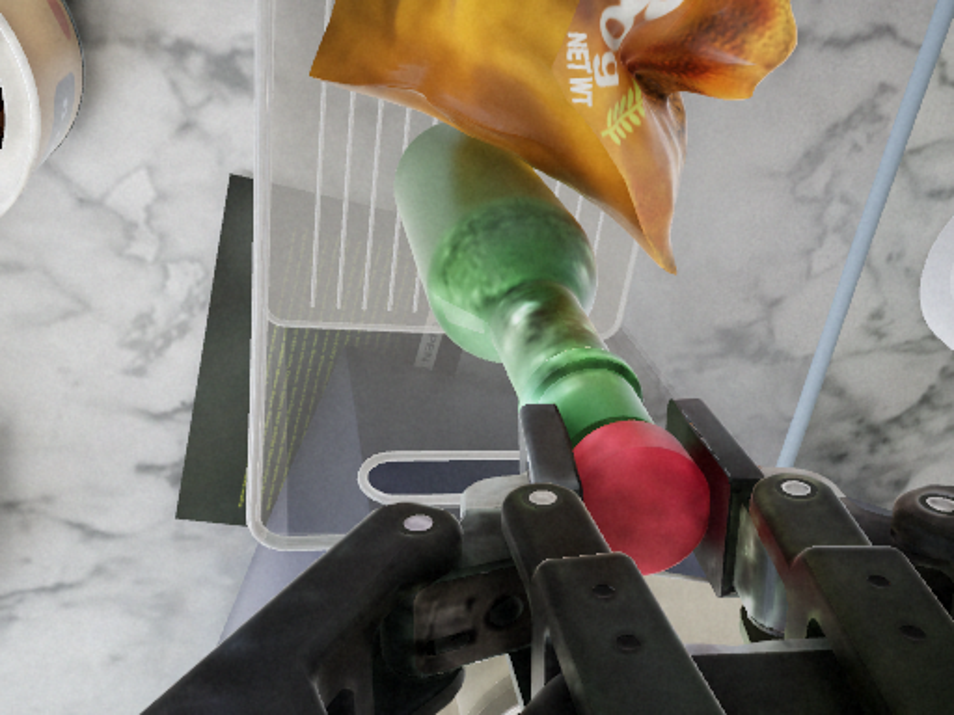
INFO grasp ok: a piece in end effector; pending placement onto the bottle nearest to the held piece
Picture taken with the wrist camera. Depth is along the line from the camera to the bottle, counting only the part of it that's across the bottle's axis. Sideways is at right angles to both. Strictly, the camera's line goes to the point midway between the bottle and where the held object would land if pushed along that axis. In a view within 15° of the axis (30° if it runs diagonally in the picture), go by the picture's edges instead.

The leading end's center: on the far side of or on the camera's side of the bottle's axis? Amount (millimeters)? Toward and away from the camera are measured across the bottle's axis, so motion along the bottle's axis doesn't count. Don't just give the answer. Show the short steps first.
Leading end at [625, 481], bottle at [612, 463]
Gap along the axis ≈ 6.2 mm
Pushed straight on, it lands at [614, 461]
Its miss has a component of 0.4 px towards the camera
Scale that way ≈ 4.09 px/mm
Offset = 0.4 / 4.09 = 0.1 mm
Final answer: 0.1 mm to the camera's side
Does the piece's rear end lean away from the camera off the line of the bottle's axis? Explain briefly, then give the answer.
If it were straight, the piece would be seen about 42° from end-on
It's seen about 28° from end-on
Its rear end leans 42 - 28 = 14° towards the camera, so its leading end points away from the camera
Final answer: no
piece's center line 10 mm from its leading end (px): [638, 505]
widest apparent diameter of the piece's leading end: 133 px
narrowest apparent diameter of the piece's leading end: 117 px
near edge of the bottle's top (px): [590, 424]
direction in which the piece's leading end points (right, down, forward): [-0.07, -0.28, 0.96]
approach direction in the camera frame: [-0.19, -0.48, 0.86]
